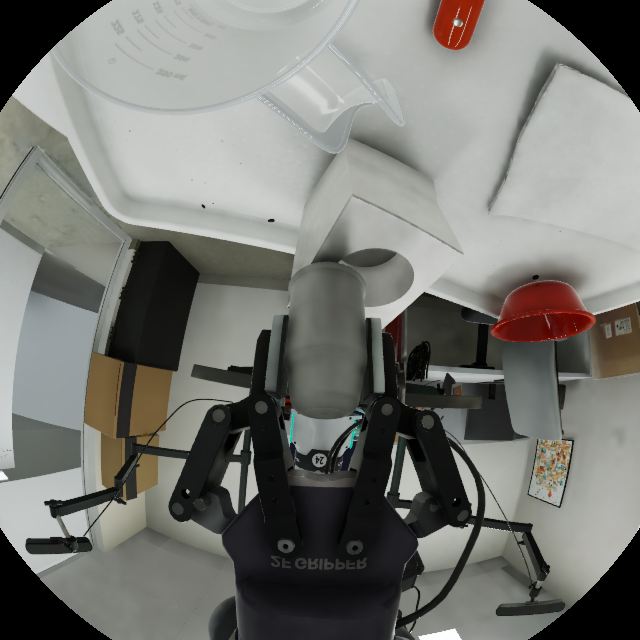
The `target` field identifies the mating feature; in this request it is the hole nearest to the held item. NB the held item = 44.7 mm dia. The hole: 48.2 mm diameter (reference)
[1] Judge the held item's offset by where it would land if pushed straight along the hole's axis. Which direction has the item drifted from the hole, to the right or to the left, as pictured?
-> It has drifted to the left.

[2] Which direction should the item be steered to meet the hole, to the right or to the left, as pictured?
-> It should be steered to the right.

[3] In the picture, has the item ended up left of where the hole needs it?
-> Yes

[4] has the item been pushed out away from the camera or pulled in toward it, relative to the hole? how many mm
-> pushed out away from the camera, 2.8 mm

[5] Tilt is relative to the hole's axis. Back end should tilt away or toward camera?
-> away

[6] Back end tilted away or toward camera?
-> toward

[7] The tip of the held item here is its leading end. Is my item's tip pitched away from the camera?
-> Yes.
